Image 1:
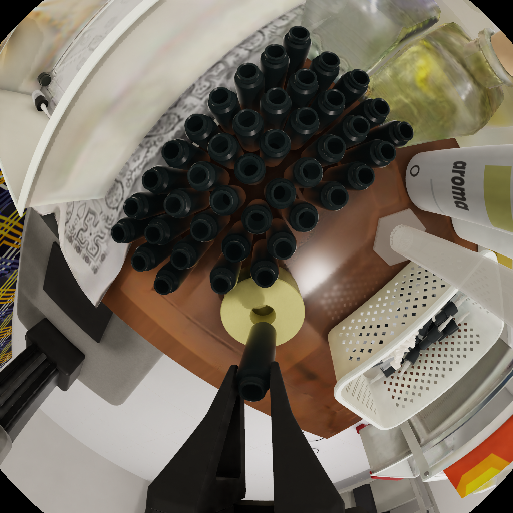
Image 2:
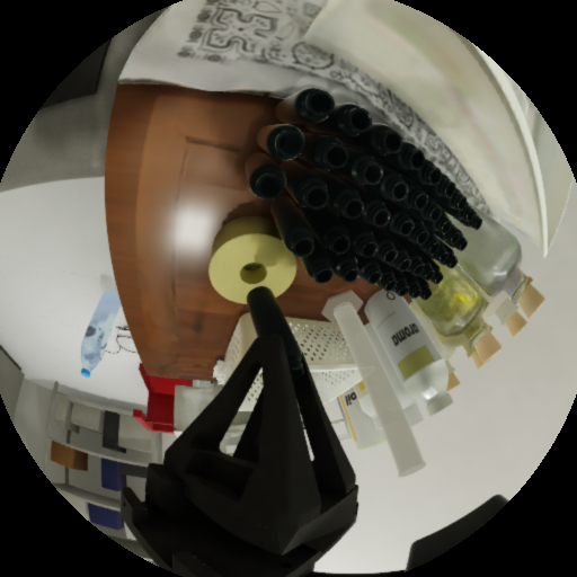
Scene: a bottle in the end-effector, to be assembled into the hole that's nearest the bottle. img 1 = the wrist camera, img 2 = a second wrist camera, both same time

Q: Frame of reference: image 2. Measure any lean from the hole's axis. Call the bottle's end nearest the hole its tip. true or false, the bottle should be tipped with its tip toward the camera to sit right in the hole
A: true
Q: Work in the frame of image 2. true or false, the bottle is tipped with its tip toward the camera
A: false
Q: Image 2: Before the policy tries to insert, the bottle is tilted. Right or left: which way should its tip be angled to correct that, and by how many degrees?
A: Right, 7 degrees
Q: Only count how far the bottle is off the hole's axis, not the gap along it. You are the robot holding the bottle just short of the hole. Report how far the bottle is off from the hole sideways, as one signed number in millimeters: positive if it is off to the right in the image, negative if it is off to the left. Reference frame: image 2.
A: +1.9 mm
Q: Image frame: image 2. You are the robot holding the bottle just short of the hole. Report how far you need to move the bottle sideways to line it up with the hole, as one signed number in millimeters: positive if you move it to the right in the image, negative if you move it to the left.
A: -1.9 mm
